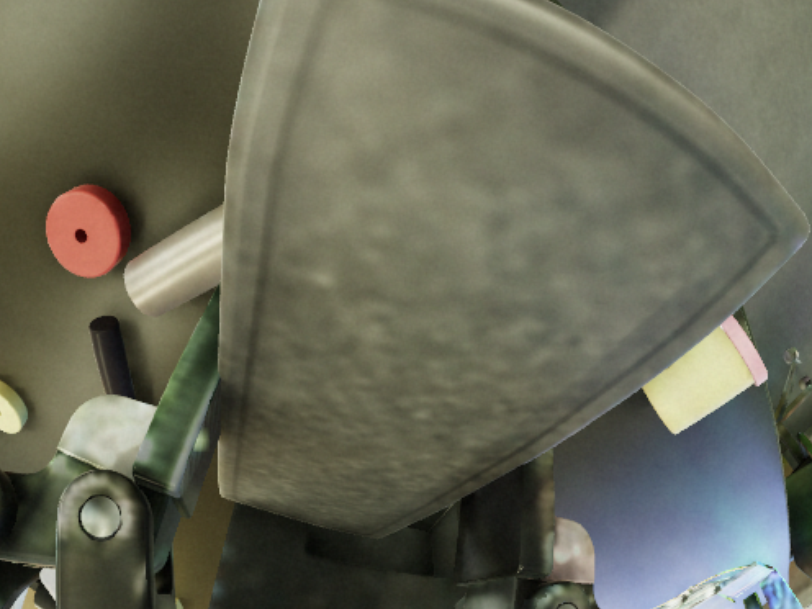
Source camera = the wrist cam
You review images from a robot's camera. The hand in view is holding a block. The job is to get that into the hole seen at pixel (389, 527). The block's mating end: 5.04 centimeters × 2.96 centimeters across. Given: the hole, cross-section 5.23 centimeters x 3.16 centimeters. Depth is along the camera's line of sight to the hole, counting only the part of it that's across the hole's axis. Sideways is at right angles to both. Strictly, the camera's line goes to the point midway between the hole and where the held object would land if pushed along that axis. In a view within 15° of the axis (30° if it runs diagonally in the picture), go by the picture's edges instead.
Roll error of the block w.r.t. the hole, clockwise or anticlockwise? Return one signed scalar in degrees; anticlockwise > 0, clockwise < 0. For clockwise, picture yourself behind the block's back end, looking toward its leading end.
-2
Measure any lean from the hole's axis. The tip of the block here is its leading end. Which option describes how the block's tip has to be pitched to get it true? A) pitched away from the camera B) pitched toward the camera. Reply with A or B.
B
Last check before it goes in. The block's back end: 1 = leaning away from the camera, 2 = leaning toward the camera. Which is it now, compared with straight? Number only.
2
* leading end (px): (309, 477)
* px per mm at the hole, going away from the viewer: 2.4
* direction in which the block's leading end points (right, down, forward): [-0.27, 0.57, 0.78]
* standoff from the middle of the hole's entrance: 5 mm
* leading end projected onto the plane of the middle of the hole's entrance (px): (305, 486)
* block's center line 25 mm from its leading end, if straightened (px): (334, 423)
